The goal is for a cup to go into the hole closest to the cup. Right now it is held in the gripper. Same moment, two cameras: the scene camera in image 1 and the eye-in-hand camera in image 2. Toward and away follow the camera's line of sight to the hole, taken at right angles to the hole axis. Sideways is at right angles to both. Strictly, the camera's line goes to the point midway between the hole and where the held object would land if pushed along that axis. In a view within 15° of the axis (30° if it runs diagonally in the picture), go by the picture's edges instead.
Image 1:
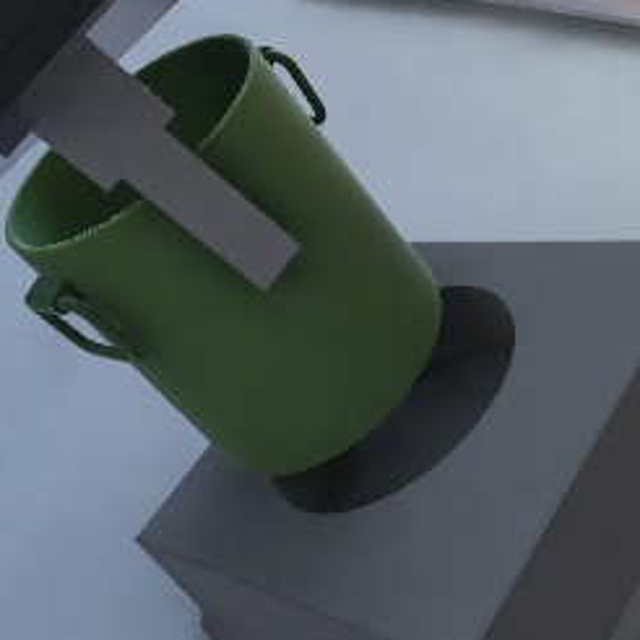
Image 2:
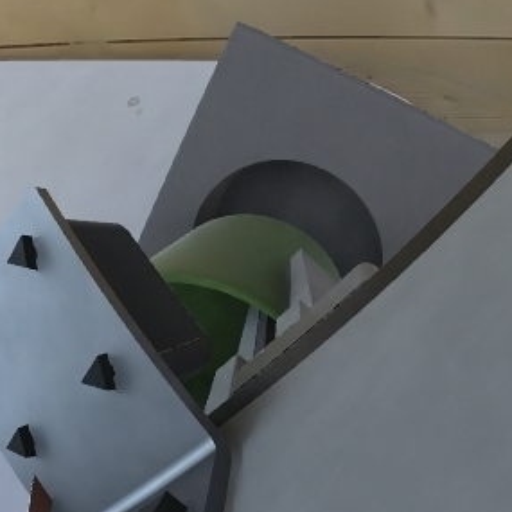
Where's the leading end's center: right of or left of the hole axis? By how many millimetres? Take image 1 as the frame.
left, 7.8 mm
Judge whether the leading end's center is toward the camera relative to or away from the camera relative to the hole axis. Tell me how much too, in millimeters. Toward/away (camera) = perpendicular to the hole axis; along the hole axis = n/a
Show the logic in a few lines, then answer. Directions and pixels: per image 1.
Image 1: leading end at (327, 359), hole at (389, 390)
Image 2: leading end at (249, 307), hole at (282, 257)
Let g be the gap along the axis, d the offset away from image 1's camera, and s the offset to the right in image 1
s ≈ -7.8 mm
In image 1 it looks 18.0 mm out along the axis: 0.85 g + 0.52 d + 0.01 s = 18.0
In image 2 it looks 24.0 mm out along the axis: 0.36 g + 0.91 d - 0.22 s = 24.0
Solving: g = 8.3 mm, d = 21.2 mm
Final answer: away, 21.2 mm
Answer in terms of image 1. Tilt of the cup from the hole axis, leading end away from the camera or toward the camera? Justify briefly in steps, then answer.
If it were straight, the cup would be seen about 62° from end-on
It's seen about 56° from end-on
Its back end leans 62 - 56 = 6° toward the camera, so its leading end points away from the camera
Final answer: away
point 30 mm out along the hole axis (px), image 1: (326, 312)
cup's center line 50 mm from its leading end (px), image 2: (220, 358)
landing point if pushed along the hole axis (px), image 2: (255, 300)
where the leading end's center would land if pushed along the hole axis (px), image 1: (343, 378)
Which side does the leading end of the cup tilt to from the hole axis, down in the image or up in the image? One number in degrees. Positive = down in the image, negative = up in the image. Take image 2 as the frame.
2
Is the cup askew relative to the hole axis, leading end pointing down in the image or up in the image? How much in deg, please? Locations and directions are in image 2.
down, 2°
